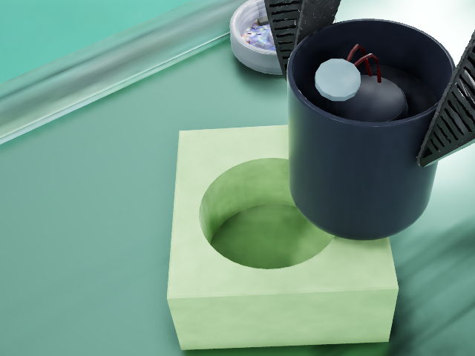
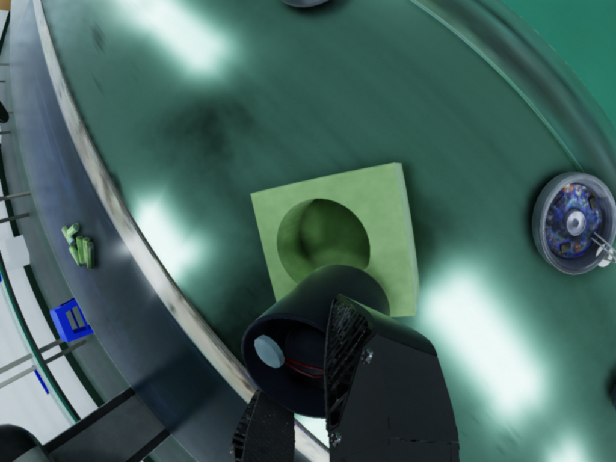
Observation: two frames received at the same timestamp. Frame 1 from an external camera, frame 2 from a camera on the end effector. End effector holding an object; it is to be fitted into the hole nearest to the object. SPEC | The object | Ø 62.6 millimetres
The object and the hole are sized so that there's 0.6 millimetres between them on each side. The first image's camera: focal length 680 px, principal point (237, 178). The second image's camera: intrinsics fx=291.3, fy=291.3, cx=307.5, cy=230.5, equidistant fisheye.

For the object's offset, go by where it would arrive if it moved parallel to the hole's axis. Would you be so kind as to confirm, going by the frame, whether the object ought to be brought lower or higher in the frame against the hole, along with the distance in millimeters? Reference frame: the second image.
Higher, 37.6 mm
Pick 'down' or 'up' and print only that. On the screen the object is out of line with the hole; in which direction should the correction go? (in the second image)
up
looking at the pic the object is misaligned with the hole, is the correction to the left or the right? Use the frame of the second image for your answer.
to the left
